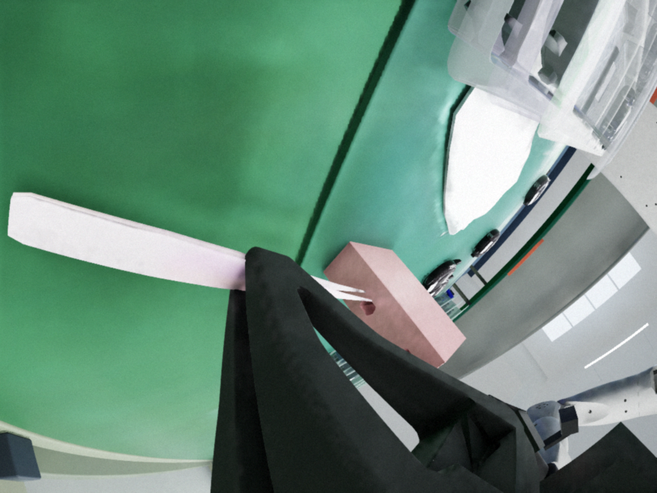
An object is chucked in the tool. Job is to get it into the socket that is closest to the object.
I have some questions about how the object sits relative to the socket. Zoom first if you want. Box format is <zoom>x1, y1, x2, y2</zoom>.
<zoom>310, 240, 410, 340</zoom>
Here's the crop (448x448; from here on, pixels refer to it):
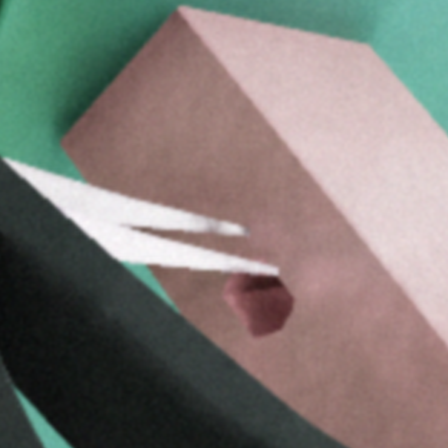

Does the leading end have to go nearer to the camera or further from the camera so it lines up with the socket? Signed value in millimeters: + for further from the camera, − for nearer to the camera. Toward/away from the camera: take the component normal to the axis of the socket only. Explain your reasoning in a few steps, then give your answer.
Leading end at (260, 251), socket at (258, 297)
Gap along the axis ≈ 1.0 mm
Pushed straight in, it lands at (265, 250)
Its miss has a component of 13.5 px nearer to the camera
Scale that way ≈ 9.04 px/mm
Offset = 13.5 / 9.04 = 1.5 mm
Answer: 1.5

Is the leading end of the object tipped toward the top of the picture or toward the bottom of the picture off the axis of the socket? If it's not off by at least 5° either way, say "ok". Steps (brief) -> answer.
Leading end at (260, 251)
20 mm back along its center line: (145, 232)
If it were straight, that would be at (146, 263)
The difference has a component of 30.4 px toward the top of the picture
At about 11.95 px/mm, that's 30.4 / 11.95 = 2.5 mm
Its back end leans asin(2.5 / 20) = 7° that way, so its leading end points toward the bottom of the picture
Answer: down

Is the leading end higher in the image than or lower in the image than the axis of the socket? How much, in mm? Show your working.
Leading end at (260, 251), socket at (258, 297)
Gap along the axis ≈ 1.0 mm
Pushed straight in, it lands at (265, 250)
Its miss has a component of 45.6 px toward the top of the picture
Scale that way ≈ 10.25 px/mm
Offset = 45.6 / 10.25 = 4.4 mm
Answer: higher, 4.4 mm

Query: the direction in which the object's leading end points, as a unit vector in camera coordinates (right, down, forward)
[0.59, 0.22, 0.78]
